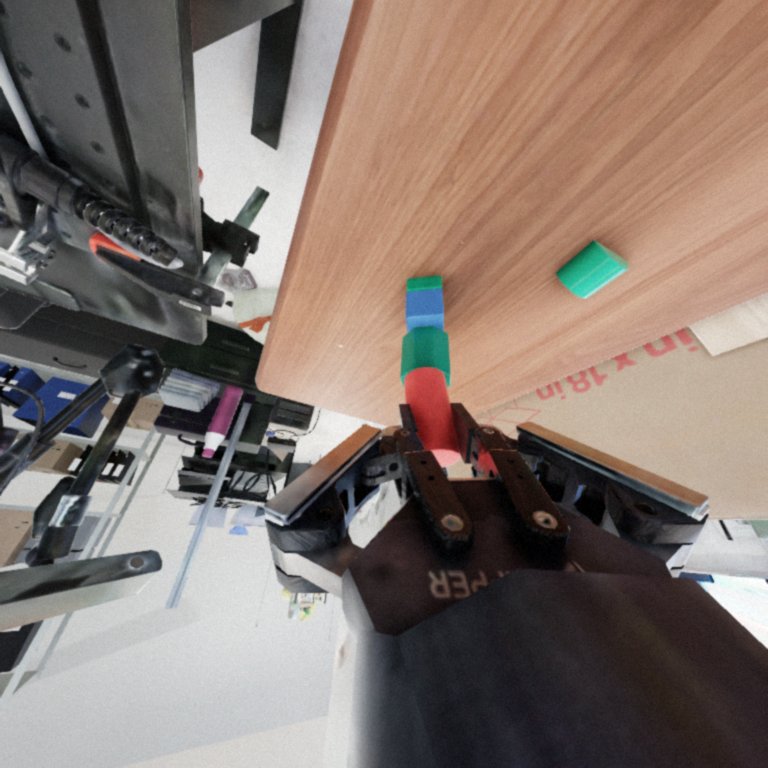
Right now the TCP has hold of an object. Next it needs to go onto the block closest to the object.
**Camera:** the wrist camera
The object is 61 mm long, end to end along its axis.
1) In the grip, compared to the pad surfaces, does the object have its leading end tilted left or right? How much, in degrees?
0°

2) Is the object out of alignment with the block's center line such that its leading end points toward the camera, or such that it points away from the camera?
away

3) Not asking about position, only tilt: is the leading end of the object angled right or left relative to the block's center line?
left

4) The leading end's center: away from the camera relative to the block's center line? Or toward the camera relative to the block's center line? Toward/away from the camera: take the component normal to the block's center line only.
toward

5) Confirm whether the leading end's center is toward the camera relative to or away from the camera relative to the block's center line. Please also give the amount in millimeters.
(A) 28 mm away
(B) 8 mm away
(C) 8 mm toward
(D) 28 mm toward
C
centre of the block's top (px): x=425, y=382
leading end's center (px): x=424, y=379
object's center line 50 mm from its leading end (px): x=432, y=443
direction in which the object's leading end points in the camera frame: [-0.01, -0.79, 0.61]
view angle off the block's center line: 59°
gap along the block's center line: 3 mm
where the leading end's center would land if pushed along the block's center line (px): x=424, y=376
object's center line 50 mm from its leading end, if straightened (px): x=425, y=446
